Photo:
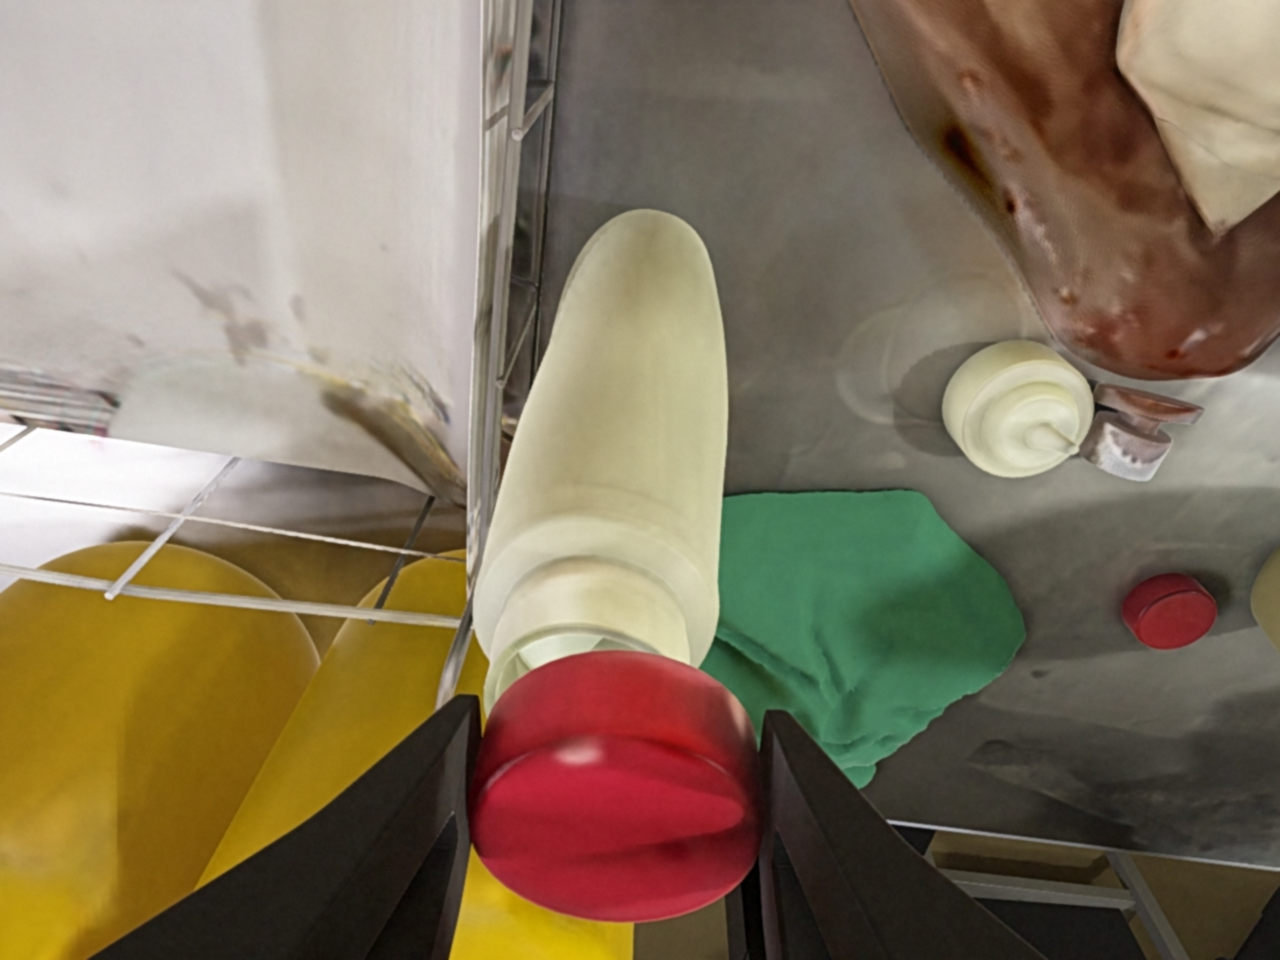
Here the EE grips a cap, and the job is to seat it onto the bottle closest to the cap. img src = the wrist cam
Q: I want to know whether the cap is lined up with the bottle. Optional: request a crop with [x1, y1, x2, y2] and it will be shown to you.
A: [370, 430, 880, 940]
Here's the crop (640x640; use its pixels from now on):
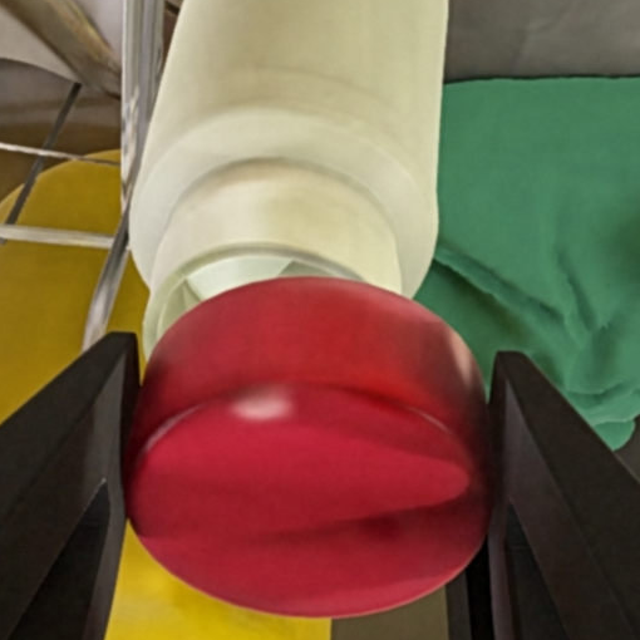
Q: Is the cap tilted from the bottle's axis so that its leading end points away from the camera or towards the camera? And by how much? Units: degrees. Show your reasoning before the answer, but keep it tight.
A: If it were straight, the cap would be seen about 48° from end-on
It's seen about 49° from end-on
Its rear end leans 49 - 48 = 1° away from the camera, so its leading end points towards the camera
Final answer: Towards, 1°
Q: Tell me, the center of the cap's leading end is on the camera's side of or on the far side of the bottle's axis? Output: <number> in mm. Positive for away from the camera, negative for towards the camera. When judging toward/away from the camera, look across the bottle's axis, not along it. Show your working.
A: Leading end at [313, 404], bottle at [269, 345]
Gap along the axis ≈ 14.7 mm
Pushed straight on, it lands at [319, 312]
Its miss has a component of 37.7 px towards the camera
Scale that way ≈ 5.9 px/mm
Offset = 37.7 / 5.9 = 6.4 mm
Final answer: -6.4
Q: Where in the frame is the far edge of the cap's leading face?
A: [301, 514]
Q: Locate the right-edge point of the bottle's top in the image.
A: [398, 356]
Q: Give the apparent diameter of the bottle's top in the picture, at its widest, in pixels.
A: 258 px
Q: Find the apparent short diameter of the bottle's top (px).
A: 189 px
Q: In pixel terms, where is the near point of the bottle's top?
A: [276, 244]
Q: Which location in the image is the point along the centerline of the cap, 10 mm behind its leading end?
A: [309, 482]
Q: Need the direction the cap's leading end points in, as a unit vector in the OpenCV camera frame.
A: [0.03, -0.50, 0.87]
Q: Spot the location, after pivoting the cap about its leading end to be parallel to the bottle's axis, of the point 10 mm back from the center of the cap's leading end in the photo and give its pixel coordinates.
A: [309, 480]
